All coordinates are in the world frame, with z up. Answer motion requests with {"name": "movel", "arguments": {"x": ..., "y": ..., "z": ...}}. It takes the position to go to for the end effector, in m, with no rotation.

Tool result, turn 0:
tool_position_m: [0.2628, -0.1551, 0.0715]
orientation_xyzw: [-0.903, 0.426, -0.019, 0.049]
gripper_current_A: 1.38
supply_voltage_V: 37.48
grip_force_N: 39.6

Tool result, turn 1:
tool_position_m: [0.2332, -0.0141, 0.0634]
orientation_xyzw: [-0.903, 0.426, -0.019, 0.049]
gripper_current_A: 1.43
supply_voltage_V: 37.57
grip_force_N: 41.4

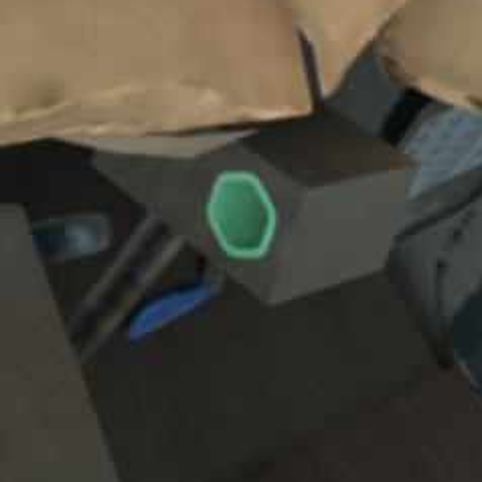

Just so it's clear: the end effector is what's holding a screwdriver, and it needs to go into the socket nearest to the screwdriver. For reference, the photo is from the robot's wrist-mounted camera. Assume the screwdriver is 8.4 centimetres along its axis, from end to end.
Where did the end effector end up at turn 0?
[0.2628, -0.1551, 0.0715]
